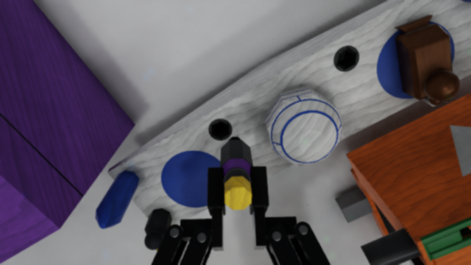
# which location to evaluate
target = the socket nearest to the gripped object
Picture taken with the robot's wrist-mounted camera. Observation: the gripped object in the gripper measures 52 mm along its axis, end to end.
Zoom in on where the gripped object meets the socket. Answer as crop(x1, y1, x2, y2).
crop(190, 70, 290, 170)
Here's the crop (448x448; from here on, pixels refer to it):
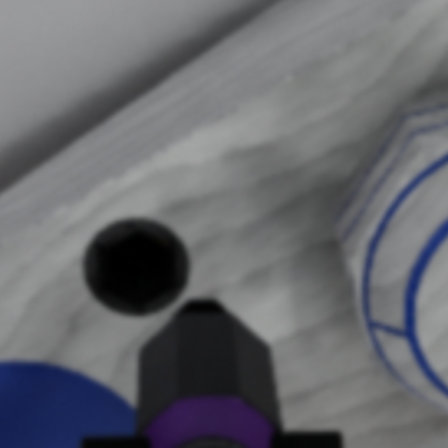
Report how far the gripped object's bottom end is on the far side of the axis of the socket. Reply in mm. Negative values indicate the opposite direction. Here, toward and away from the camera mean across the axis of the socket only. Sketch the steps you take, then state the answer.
Leading end at (201, 319), socket at (136, 267)
Gap along the axis ≈ 20.4 mm
Pushed straight in, it lands at (197, 252)
Its miss has a component of 14.0 px to the near side
Scale that way ≈ 7.04 px/mm
Offset = 14.0 / 7.04 = 2.0 mm
So: -2.0
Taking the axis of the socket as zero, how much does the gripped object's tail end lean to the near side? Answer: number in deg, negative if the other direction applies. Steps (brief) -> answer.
If it were straight, the gripped object would be seen about 25° from end-on
It's seen about 24° from end-on
Its tail end leans 25 - 24 = 1° to the near side, so its leading end points to the far side
So: +1
